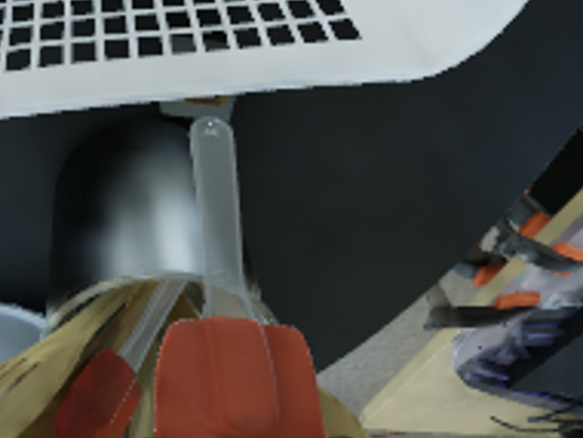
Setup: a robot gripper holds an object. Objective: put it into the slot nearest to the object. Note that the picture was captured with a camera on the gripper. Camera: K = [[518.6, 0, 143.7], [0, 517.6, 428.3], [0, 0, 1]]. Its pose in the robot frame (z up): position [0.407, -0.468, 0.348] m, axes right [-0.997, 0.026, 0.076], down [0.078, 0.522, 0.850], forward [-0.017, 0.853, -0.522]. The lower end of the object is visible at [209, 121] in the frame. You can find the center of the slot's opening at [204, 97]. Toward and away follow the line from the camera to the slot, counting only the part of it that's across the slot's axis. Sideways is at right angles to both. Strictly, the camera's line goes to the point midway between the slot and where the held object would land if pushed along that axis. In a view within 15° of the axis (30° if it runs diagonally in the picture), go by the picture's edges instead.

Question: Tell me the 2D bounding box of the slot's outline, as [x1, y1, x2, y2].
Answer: [184, 88, 223, 105]
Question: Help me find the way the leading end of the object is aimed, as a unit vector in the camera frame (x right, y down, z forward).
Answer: [0.02, -0.81, 0.58]
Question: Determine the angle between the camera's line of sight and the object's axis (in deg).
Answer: 24°
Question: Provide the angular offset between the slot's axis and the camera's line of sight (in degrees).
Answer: 28°
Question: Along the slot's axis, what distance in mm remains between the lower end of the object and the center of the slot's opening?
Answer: Hard to tell from this far: about 6 to 43 mm. A closer look would help.
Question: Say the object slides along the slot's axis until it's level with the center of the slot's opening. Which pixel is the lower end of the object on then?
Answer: [204, 100]
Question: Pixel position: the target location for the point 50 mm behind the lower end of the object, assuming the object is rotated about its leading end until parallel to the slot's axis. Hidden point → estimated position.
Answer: [223, 173]
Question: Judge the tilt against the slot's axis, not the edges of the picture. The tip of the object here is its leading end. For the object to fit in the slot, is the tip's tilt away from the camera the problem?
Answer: Yes
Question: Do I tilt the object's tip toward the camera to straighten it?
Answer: Yes.
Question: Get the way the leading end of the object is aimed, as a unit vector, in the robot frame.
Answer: [-0.09, 0.07, -0.99]
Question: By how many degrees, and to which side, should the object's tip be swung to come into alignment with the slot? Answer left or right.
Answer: 4 degrees, left
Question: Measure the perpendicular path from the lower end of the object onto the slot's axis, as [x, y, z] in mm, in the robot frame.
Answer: [0.2, -1.9, 0.0]
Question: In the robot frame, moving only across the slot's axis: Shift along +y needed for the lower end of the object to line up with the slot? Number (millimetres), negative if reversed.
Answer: -2
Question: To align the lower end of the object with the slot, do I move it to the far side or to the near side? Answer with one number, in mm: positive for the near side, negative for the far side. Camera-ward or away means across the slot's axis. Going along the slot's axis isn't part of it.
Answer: +2
